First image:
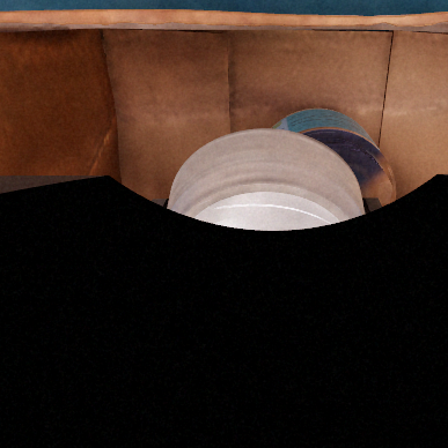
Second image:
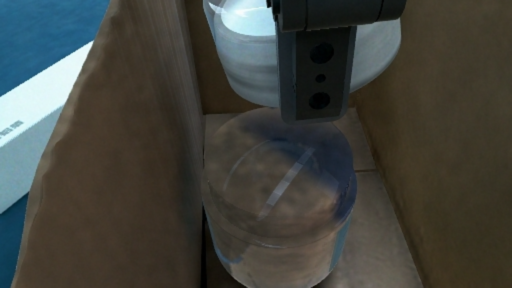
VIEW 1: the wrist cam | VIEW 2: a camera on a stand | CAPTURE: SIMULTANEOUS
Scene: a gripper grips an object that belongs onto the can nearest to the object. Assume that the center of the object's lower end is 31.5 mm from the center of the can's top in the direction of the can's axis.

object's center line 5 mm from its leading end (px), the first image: [266, 221]
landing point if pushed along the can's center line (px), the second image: [304, 107]
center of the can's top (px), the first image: [329, 214]
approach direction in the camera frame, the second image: [0.04, 0.70, 0.71]
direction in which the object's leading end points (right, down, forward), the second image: [0.29, 0.67, 0.68]
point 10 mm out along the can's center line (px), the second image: [277, 136]
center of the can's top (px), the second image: [277, 153]
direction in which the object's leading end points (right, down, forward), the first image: [-0.04, -0.67, 0.74]
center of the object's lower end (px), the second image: [308, 49]
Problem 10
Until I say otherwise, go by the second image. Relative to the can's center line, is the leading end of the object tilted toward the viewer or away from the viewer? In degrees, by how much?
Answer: away, 1°
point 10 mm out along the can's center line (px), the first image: [331, 223]
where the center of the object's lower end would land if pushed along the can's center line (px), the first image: [266, 182]
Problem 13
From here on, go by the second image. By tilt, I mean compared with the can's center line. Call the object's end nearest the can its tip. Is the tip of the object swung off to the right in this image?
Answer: Yes.
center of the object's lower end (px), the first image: [266, 212]
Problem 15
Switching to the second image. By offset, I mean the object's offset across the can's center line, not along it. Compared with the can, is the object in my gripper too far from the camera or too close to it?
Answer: It's too far from the camera.
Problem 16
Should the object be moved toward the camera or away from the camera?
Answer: toward the camera
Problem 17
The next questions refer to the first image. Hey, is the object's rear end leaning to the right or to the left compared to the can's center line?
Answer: left
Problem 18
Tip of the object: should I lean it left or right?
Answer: Left.
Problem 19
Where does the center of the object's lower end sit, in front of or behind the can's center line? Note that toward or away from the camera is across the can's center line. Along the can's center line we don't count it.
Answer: in front
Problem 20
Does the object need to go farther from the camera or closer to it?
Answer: Farther from the camera, by 20.5 mm.
